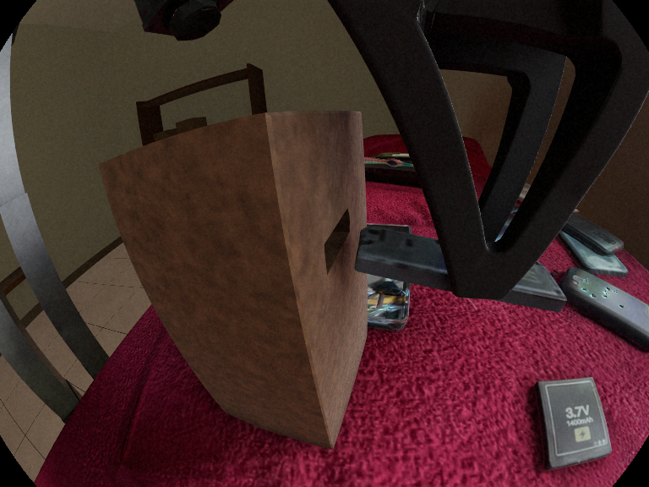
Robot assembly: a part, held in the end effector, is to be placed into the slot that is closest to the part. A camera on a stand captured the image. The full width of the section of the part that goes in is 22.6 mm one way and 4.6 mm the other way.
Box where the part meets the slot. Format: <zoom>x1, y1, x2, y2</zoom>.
<zoom>269, 50, 649, 430</zoom>
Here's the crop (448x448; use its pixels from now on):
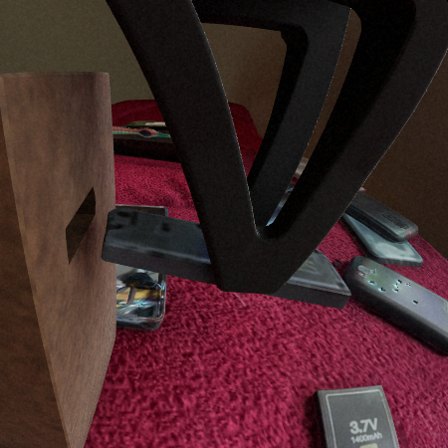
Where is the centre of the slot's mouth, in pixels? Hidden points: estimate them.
[83, 219]
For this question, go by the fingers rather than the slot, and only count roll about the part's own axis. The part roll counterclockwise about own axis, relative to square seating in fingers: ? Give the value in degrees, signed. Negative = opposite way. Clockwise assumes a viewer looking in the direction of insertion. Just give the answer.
0
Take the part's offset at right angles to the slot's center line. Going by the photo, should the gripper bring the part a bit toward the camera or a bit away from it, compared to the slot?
A bit toward the camera, 1.5 mm.
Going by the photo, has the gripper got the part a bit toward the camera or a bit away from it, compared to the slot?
A bit away from the camera, 1.5 mm.
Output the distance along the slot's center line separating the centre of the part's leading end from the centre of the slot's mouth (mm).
4.9 mm
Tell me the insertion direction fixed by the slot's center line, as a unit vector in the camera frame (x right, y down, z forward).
[-0.95, -0.06, 0.31]
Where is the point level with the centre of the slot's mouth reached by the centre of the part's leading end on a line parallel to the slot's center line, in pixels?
[84, 227]
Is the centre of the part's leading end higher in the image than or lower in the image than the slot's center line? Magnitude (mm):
lower, 1.9 mm
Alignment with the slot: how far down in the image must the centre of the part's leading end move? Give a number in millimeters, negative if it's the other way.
-1.9
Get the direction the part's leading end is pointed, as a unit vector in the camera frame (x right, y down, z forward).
[-0.95, -0.19, 0.23]
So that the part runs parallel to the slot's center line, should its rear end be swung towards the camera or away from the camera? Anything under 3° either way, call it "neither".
towards
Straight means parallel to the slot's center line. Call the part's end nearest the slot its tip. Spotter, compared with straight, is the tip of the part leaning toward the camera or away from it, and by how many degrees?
Toward the camera, 4°
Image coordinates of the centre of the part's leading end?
[103, 228]
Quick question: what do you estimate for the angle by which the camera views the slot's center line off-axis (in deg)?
75°
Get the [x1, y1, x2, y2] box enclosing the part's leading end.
[94, 206, 110, 255]
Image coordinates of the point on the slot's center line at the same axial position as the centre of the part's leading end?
[102, 220]
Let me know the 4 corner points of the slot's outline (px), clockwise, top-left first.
[94, 183], [96, 212], [68, 265], [64, 229]
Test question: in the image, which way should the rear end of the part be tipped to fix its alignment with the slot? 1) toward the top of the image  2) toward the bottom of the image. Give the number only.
1
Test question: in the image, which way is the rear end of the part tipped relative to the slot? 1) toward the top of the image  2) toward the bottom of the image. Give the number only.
2
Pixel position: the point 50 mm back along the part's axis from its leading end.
[288, 266]
